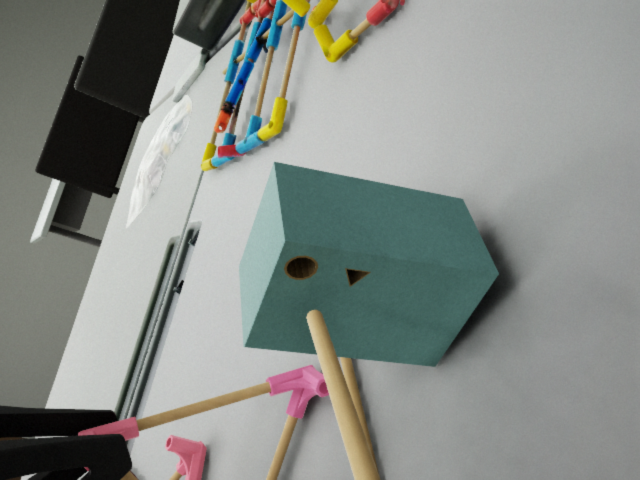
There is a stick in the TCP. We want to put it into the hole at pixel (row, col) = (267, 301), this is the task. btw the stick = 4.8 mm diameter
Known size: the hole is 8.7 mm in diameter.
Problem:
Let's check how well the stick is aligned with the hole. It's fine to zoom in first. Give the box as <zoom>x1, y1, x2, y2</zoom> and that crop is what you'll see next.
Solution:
<zoom>210, 230, 430, 450</zoom>
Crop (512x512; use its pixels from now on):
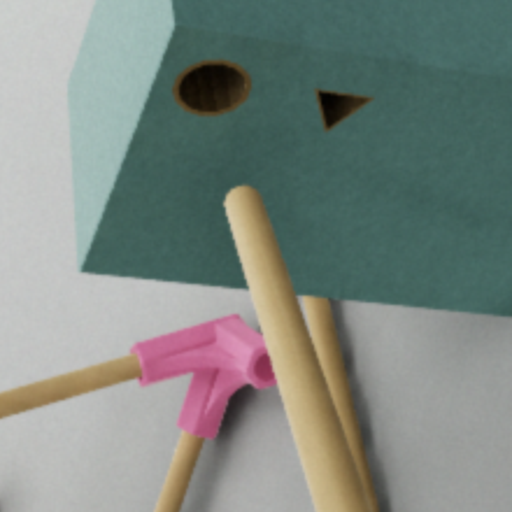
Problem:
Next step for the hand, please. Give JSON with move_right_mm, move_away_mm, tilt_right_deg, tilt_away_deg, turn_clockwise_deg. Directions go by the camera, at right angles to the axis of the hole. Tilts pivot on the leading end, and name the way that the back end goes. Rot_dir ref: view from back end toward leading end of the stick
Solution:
{"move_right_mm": -1.5, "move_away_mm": -8.0, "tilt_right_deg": -4, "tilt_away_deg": 20, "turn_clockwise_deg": 0}
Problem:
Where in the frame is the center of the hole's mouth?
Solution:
(212, 88)
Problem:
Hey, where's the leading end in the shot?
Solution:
(242, 201)
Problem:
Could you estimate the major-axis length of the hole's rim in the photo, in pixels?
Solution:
67
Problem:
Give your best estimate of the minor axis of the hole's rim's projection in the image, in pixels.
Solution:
47
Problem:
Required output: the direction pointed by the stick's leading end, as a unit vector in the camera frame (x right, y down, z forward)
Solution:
[-0.16, -0.35, 0.92]
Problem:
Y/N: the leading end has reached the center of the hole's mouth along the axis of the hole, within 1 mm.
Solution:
no
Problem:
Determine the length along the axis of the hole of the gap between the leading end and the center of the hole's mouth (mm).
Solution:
12.7
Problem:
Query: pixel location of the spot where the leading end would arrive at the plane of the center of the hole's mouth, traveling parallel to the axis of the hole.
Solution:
(230, 128)
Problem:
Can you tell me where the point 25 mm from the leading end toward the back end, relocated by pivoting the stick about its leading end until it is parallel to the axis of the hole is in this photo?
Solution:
(270, 366)
